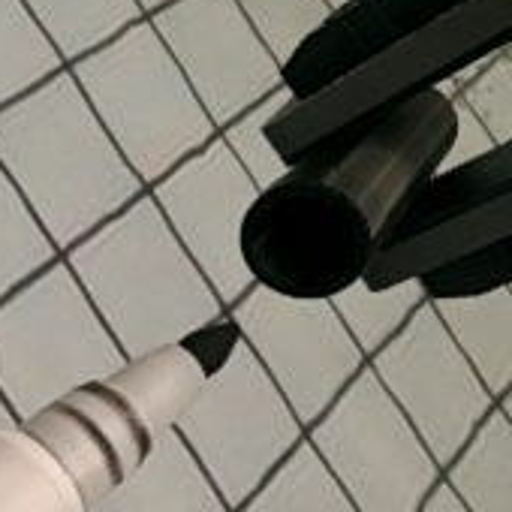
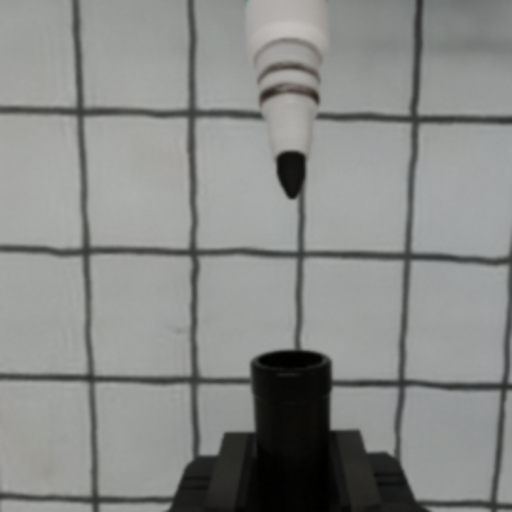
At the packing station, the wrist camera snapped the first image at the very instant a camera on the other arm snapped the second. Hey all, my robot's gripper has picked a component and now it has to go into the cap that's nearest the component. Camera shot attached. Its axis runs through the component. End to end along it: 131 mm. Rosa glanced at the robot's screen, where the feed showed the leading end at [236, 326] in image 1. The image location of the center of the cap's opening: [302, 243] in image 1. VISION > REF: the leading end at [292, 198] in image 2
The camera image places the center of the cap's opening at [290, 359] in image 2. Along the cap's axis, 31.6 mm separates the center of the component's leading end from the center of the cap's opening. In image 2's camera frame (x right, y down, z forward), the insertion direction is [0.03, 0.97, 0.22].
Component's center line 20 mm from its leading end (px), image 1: [103, 429]
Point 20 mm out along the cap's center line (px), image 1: [244, 308]
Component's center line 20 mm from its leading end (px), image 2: [289, 101]
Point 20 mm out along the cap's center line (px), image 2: [288, 258]
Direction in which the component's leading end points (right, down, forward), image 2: [0.02, 0.95, -0.30]
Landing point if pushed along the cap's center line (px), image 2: [296, 366]
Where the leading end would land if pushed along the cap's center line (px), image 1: [330, 220]
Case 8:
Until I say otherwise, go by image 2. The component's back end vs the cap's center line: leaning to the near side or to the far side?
Far side
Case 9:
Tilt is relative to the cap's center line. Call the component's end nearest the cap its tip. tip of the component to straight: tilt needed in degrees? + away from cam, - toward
+30°
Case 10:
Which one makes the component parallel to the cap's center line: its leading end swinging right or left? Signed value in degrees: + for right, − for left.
0
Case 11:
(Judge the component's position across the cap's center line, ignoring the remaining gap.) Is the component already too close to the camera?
Yes
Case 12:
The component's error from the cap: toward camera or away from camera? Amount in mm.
Toward camera, 5 mm.
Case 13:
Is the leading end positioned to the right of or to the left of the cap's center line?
Right
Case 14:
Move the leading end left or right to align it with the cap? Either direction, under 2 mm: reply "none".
none
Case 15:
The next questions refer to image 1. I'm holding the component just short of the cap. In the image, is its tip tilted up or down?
Up
